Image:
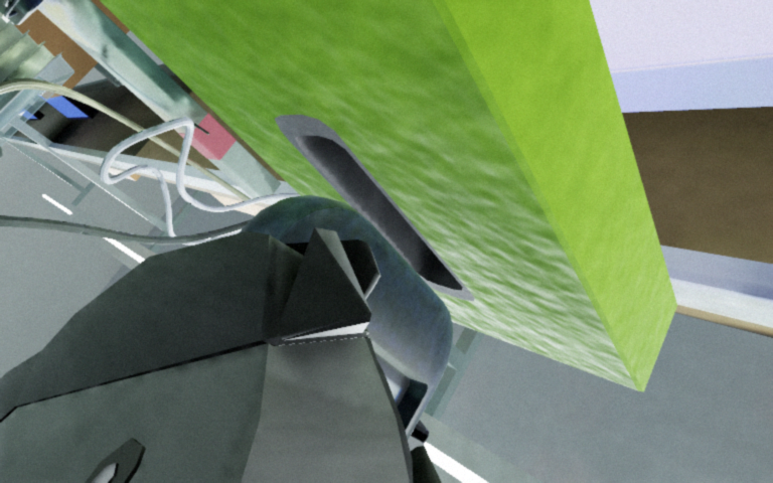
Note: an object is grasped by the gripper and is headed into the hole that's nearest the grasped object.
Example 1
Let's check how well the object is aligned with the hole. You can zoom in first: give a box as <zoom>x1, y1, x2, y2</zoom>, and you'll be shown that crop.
<zoom>200, 0, 660, 460</zoom>
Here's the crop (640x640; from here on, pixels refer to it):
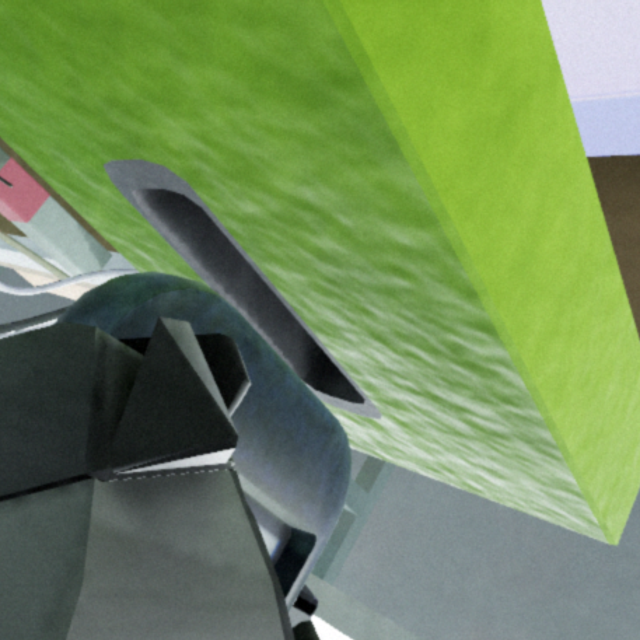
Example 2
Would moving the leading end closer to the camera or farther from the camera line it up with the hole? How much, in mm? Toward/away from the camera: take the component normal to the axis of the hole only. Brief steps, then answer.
Leading end at [269, 356], hole at [261, 311]
Gap along the axis ≈ 9.3 mm
Pushed straight in, it lands at [303, 302]
Its miss has a component of 29.1 px closer to the camera
Scale that way ≈ 2.3 px/mm
Offset = 29.1 / 2.3 = 12.7 mm
Answer: Farther, 12.7 mm
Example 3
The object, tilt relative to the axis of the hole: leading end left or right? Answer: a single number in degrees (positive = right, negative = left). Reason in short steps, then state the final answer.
Leading end at [269, 356]
10 mm back along its center line: [231, 418]
If it were straight, that would be at [231, 418]
The difference has a component of 0.5 px left
At about 7.54 px/mm, that's 0.5 / 7.54 = 0.1 mm
Its rear end leans asin(0.1 / 10) = 1° that way, so its leading end points right
Answer: 1
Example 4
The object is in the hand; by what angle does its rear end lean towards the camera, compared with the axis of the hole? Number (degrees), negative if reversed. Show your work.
Leading end at [269, 356]
10 mm back along its center line: [231, 418]
If it were straight, that would be at [231, 418]
The difference has a component of 0.1 px farther from the camera
At about 1.3 px/mm, that's 0.1 / 1.3 = 0.1 mm
Its rear end leans asin(0.1 / 10) = 1° that way, so its leading end points closer to the camera
Answer: -1
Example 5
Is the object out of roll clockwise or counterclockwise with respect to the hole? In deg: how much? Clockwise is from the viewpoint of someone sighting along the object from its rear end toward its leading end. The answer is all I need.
Clockwise, 1°
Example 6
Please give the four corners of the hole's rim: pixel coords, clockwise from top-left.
[121, 188], [186, 189], [373, 409], [310, 389]
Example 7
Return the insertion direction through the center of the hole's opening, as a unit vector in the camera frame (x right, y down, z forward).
[0.51, -0.81, 0.29]
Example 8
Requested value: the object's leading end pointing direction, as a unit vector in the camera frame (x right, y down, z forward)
[0.52, -0.81, 0.29]
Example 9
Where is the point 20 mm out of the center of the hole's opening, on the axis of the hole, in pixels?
[194, 417]
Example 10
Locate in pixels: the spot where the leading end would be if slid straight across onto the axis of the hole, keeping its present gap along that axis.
[231, 359]
